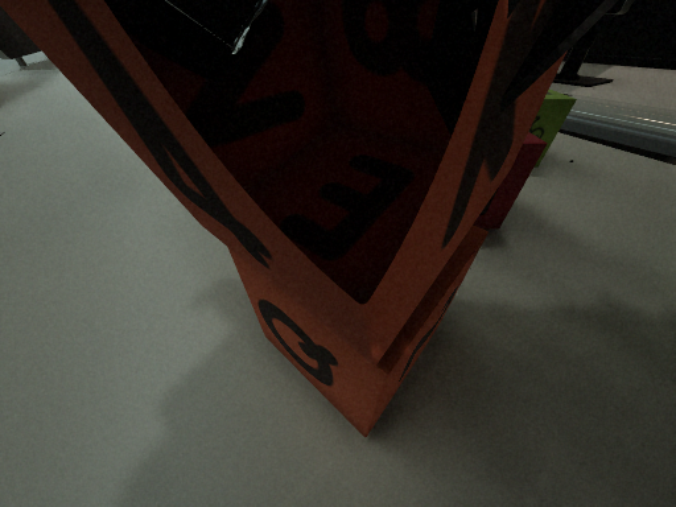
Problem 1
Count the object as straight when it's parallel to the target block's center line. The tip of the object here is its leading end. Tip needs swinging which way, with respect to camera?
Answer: Toward the camera.
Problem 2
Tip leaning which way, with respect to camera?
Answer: Away from the camera.
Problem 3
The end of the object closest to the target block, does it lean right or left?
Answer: It leans right.
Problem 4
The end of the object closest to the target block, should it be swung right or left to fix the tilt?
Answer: It should be swung left.
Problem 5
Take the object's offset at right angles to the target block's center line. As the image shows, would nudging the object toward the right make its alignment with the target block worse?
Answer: No
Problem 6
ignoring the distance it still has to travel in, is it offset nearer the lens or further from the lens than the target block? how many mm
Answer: nearer the lens, 1.8 mm
